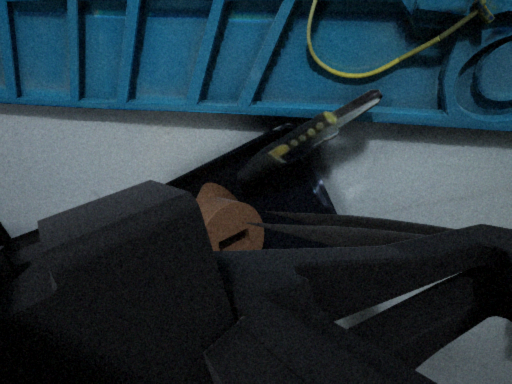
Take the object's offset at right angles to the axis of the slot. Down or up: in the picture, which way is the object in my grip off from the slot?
up
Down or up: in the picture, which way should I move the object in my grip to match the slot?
down
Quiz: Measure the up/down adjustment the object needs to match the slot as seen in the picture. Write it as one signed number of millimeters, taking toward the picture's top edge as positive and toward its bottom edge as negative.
-14.3 mm
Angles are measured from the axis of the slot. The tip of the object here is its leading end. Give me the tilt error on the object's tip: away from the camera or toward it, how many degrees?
Toward the camera, 6°
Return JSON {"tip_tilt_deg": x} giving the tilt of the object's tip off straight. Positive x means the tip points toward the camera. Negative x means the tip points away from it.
{"tip_tilt_deg": 6}
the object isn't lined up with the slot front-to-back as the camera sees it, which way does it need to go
back, away from the camera
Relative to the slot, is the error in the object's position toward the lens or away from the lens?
Toward the lens
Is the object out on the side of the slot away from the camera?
No
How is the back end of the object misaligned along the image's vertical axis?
Tilted up
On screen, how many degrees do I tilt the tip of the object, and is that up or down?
5°, up
